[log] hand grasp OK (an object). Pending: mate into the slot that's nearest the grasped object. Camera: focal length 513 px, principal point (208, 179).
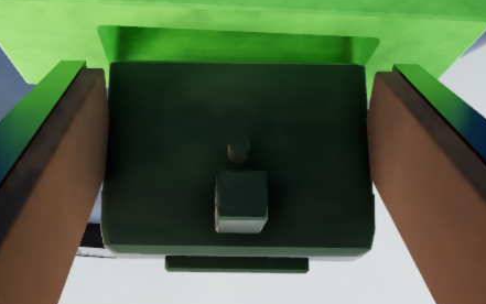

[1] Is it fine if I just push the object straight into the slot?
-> Yes. It's lined up and straight, so push it straight in.
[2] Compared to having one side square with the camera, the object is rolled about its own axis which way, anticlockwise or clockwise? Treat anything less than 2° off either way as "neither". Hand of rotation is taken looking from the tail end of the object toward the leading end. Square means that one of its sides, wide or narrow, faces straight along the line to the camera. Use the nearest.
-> Clockwise
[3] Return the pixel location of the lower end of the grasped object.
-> (235, 79)
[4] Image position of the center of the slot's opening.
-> (235, 58)
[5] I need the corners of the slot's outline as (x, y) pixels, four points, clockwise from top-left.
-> (94, 24), (383, 37), (352, 86), (113, 75)
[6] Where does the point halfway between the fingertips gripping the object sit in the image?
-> (237, 113)
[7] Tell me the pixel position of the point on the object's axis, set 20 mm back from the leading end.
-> (235, 188)
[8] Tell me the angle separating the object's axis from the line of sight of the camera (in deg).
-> 62
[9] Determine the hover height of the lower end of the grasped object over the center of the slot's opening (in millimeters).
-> 4.0
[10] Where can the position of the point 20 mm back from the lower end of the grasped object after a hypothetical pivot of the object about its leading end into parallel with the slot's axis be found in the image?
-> (231, 189)
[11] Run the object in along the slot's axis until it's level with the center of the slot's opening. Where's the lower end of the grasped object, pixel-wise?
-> (236, 59)
